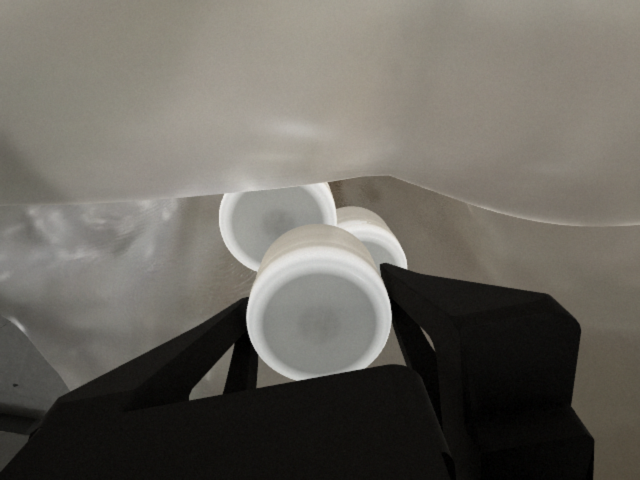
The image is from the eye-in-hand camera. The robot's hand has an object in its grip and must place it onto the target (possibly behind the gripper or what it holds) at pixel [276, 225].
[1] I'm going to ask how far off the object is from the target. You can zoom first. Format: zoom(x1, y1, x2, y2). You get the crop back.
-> zoom(160, 80, 470, 390)
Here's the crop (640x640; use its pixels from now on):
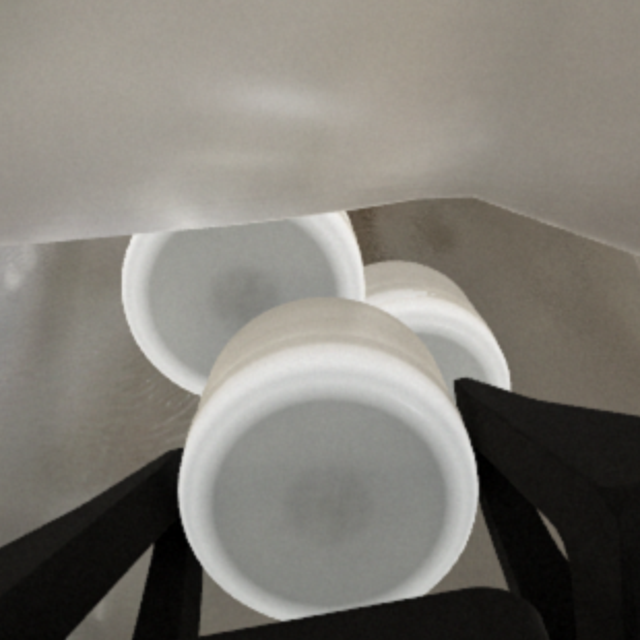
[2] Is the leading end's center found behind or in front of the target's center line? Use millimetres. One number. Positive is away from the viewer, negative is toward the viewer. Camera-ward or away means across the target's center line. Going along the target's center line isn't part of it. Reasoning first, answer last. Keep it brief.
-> Leading end at (325, 414), target at (241, 300)
Gap along the axis ≈ 3.0 mm
Pushed straight on, it lands at (324, 407)
Its miss has a component of 104.1 px away from the viewer
Scale that way ≈ 4.21 px/mm
Offset = 104.1 / 4.21 = 24.7 mm
Answer: 24.7
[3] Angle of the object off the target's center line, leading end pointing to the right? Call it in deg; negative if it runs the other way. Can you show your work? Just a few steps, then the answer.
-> Leading end at (325, 414)
30 mm back along its center line: (328, 480)
If it were straight, that would be at (331, 491)
The difference has a component of 3.6 px to the left
At about 5.46 px/mm, that's 3.6 / 5.46 = 0.7 mm
Its tail end leans asin(0.7 / 30) = 1° that way, so its leading end points to the right
Answer: 1
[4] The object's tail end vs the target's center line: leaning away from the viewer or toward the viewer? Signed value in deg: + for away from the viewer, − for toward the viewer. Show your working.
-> If it were straight, the object would be seen about 28° from end-on
It's seen about 24° from end-on
Its tail end leans 28 - 24 = 4° toward the viewer, so its leading end points away from the viewer
Answer: -4
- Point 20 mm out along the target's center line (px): (233, 335)
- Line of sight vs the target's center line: 19 degrees
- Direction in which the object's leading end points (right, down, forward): [-0.03, -0.29, 0.96]
